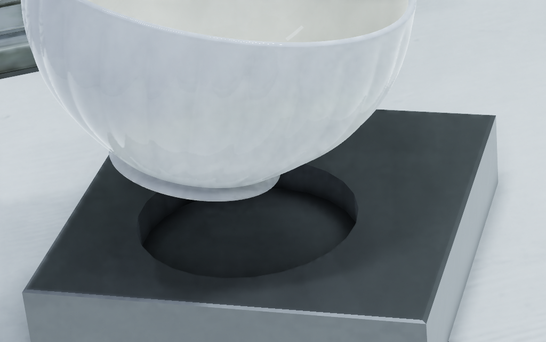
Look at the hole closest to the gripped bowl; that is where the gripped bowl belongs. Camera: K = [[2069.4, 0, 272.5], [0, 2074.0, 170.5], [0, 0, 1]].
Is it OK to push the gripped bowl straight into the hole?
No. Swing the gripped bowl's top 13° to the left and 5° toward the viewer, pivoting on its lower end. Shift the gripped bowl 15 mm to the right and 2 mm toward the viewer. Then push it straight in.

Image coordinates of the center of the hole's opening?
(247, 215)

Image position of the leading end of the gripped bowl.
(194, 163)

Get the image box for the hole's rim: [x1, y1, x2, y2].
[136, 159, 357, 277]

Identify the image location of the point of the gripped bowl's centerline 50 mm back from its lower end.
(215, 16)

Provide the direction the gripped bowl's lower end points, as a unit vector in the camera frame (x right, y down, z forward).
[-0.14, 0.90, 0.42]

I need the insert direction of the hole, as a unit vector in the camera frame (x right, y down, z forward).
[0.08, 0.86, 0.51]

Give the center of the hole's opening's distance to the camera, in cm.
66.5 cm

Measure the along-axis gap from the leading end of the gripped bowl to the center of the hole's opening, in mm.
21 mm

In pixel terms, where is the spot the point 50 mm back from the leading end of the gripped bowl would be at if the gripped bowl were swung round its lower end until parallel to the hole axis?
(177, 21)

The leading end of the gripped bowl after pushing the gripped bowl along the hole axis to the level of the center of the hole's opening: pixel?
(201, 218)
